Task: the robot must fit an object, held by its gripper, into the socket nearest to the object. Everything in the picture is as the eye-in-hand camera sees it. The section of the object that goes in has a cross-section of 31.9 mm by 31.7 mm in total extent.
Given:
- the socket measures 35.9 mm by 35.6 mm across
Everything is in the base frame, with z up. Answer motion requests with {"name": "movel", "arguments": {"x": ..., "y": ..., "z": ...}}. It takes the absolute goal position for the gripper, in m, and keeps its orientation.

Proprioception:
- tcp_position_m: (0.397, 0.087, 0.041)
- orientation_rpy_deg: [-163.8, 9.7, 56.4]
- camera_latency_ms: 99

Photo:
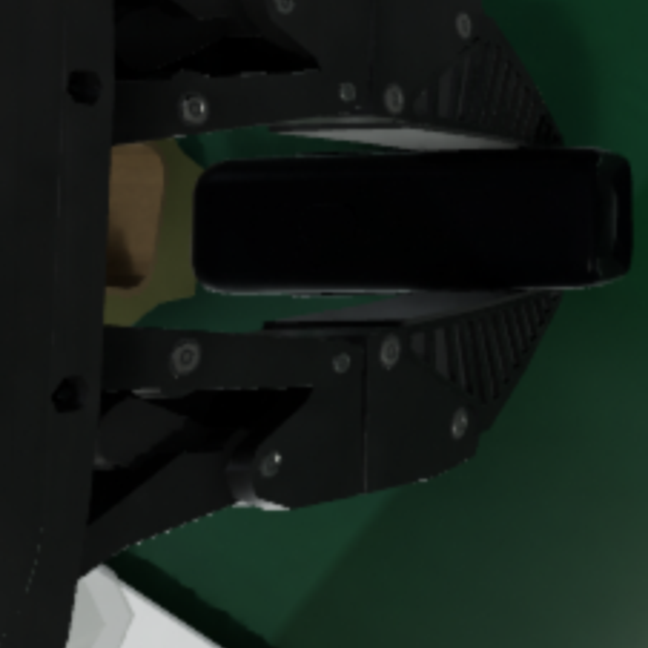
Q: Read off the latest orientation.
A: [-163.8, 9.7, 56.4]
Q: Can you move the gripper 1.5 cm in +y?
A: {"name": "movel", "arguments": {"x": 0.397, "y": 0.102, "z": 0.041}}
